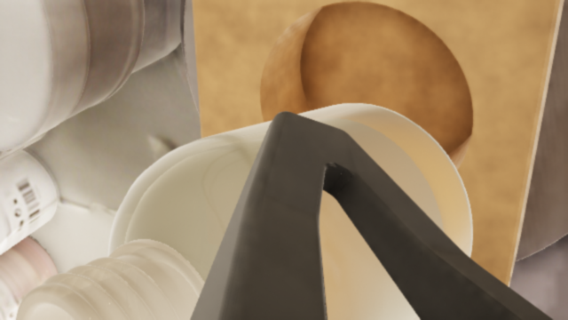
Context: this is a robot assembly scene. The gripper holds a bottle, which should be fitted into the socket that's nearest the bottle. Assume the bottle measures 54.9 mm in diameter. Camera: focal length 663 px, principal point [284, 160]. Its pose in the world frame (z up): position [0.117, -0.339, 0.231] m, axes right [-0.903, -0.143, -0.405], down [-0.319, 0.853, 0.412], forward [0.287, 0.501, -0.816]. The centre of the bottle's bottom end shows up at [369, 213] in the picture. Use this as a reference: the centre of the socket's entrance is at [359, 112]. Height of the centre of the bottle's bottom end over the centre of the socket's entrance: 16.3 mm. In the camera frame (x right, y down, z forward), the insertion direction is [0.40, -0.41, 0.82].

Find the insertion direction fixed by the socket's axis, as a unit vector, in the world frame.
[0.00, 0.00, -1.00]

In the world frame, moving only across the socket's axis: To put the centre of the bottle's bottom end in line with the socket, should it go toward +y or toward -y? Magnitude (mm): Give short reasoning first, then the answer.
Move to the right ≈ -8.8 mm, along [-0.99, -0.16, 0.00]
Move toward the bottom of the picture ≈ -18.7 mm, along [-0.16, 0.99, 0.00]
y: -8.8 × -0.16 + -18.7 × 0.99 = -17.1 mm
Answer: -y, 17.1 mm

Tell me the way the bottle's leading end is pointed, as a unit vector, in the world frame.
[-0.27, 0.13, -0.96]

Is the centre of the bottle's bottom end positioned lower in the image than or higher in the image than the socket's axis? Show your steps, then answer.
Leading end at [369, 213], socket at [359, 112]
Gap along the axis ≈ 16.3 mm
Pushed straight in, it lands at [388, 183]
Its miss has a component of 65.2 px toward the bottom of the picture
Scale that way ≈ 3.49 px/mm
Offset = 65.2 / 3.49 = 18.7 mm
Answer: lower

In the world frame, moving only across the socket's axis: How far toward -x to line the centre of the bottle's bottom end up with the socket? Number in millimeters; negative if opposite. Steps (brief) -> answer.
Move to the right ≈ -8.8 mm, along [-0.99, -0.16, 0.00]
Move toward the bottom of the picture ≈ -18.7 mm, along [-0.16, 0.99, 0.00]
x: -8.8 × -0.99 + -18.7 × -0.16 = 11.7 mm
Answer: -11.7

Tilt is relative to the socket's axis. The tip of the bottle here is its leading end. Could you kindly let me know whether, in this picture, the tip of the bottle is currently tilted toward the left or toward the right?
The tip is tilted toward the right.

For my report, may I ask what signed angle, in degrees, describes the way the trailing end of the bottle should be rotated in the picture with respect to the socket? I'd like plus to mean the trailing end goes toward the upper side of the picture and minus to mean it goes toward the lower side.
-10°

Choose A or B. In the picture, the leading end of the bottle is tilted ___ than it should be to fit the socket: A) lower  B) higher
A
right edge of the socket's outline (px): [472, 130]
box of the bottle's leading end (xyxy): [283, 105, 474, 317]
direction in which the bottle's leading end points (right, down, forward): [0.61, -0.20, 0.77]
